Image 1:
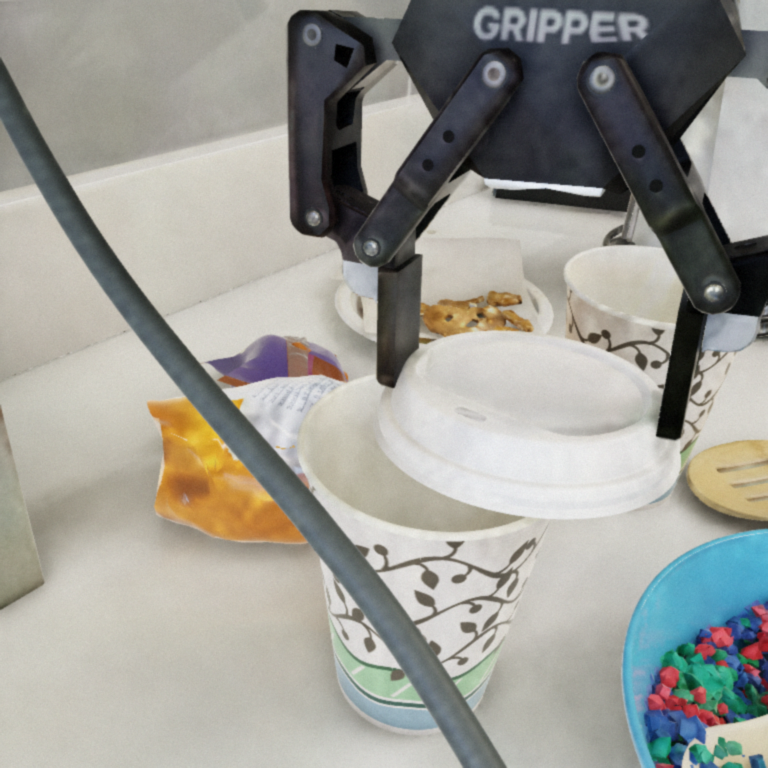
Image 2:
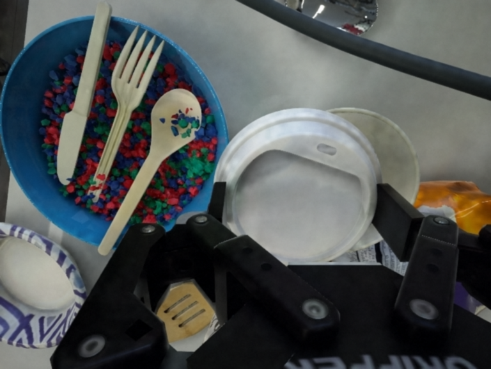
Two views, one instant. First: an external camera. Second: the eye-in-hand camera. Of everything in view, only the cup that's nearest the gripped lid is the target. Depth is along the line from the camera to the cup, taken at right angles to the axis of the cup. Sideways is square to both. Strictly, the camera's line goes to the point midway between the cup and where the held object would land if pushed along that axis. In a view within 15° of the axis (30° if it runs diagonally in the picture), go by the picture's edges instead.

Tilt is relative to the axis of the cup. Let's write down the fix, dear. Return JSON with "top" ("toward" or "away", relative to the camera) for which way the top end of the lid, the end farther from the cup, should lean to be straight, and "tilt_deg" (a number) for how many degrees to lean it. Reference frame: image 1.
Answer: {"top": "toward", "tilt_deg": 6}
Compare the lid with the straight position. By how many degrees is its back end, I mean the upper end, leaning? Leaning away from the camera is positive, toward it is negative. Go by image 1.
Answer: +6°
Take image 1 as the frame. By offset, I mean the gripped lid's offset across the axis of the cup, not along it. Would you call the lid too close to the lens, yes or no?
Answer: Yes
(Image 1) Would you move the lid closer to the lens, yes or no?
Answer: No
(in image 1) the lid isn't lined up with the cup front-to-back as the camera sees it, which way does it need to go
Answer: back, away from the camera
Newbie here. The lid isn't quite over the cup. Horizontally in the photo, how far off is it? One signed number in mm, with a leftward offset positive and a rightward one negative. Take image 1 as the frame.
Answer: -26 mm
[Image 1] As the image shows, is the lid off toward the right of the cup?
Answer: Yes
